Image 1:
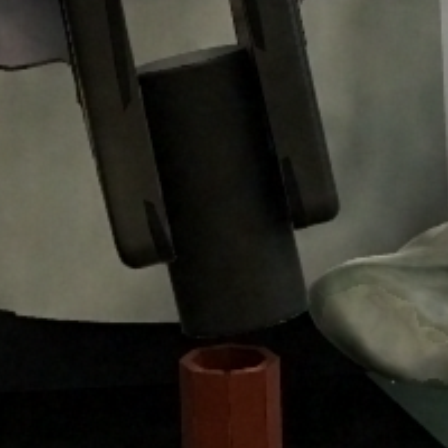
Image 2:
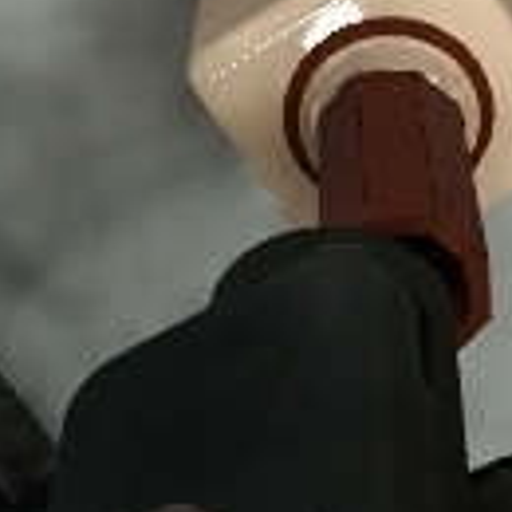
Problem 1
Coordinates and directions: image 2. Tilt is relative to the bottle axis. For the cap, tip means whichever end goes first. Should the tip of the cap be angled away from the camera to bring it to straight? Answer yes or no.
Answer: yes
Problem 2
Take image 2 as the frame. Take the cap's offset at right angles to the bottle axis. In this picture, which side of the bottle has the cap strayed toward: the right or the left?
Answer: It has strayed toward the left.
